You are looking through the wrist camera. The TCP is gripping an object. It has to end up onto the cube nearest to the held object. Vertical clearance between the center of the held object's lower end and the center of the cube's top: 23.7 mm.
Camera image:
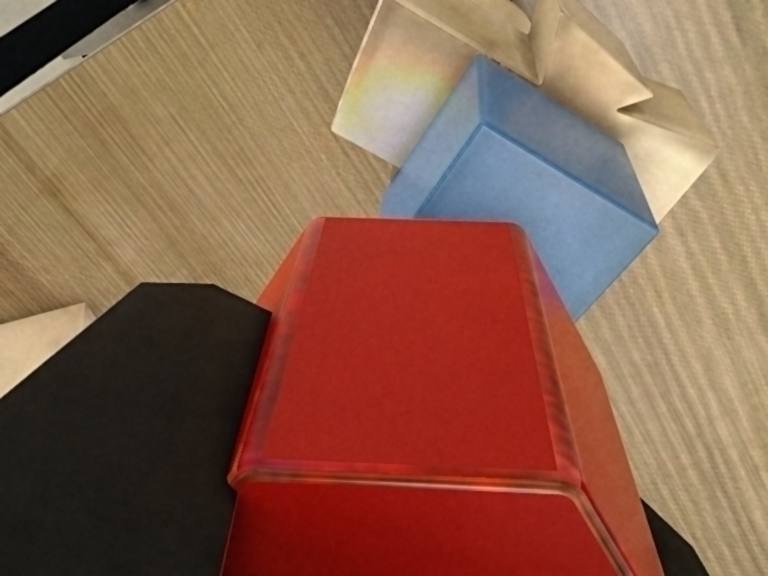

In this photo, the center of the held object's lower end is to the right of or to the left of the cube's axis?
Left

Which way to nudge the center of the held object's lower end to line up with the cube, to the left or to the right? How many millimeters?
13 mm right

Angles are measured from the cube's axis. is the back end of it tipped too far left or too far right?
right

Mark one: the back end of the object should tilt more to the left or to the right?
left

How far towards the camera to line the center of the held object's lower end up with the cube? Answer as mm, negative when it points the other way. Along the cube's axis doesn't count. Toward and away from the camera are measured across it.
0

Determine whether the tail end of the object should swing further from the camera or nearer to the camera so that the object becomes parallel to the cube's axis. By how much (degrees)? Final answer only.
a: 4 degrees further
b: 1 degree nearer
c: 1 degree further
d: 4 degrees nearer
a

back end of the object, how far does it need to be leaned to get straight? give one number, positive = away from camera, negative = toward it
+4°
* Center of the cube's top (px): [508, 259]
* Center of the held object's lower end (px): [410, 365]
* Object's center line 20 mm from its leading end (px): [406, 482]
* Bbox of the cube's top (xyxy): [363, 119, 664, 376]
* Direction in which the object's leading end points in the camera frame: [0.05, -0.49, 0.87]
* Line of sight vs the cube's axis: 31 degrees
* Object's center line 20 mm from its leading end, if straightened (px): [399, 491]
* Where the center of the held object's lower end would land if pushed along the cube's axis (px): [419, 262]
